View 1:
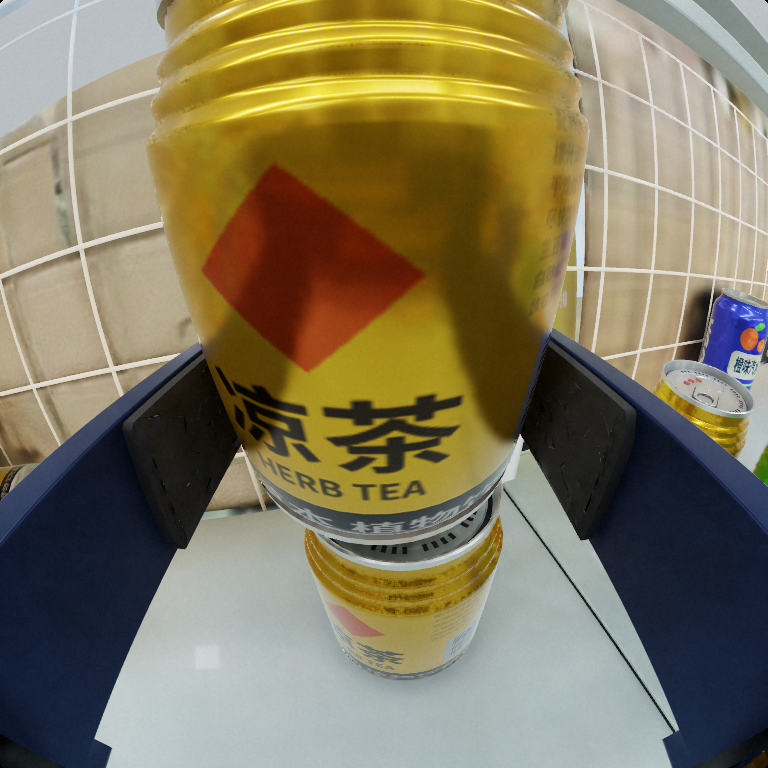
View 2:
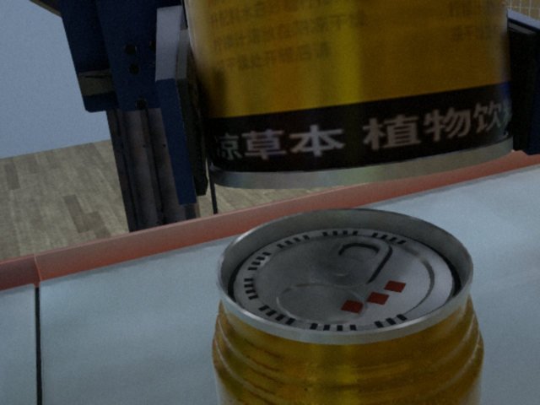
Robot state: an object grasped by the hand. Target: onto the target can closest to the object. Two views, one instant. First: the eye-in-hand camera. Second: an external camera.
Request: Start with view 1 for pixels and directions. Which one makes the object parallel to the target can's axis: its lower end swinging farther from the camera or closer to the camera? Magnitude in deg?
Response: closer, 13°
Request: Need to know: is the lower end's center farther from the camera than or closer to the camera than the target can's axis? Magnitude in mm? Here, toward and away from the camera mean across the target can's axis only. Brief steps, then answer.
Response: View 1: lower end at (380, 424), target can at (402, 481)
View 2: lower end at (356, 160), target can at (340, 258)
Let g be the gap along the axis, d the offset away from view 1's camera, and s the offset to the right in view 1
s ≈ -5.1 mm
In view 1 it looks 14.3 mm out along the axis: 0.73 g + 0.69 d + 0.02 s = 14.3
In view 2 it looks 21.5 mm out along the axis: 0.88 g - 0.47 d - 0.09 s = 21.5
Solving: g = 22.4 mm, d = -2.8 mm
Answer: closer, 2.8 mm
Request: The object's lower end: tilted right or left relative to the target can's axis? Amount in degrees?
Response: left, 1°
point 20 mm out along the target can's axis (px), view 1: (400, 425)
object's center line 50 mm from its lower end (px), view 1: (371, 223)
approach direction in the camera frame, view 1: [0.05, 0.88, 0.47]
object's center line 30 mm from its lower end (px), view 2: (342, 22)
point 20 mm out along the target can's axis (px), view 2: (337, 178)
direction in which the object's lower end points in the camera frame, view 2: [0.12, 0.98, 0.17]
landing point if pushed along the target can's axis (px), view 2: (358, 250)
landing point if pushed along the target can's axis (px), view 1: (384, 489)
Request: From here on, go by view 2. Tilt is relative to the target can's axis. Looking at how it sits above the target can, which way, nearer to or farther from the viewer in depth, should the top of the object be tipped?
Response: Toward the viewer
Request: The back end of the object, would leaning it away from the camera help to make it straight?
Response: No
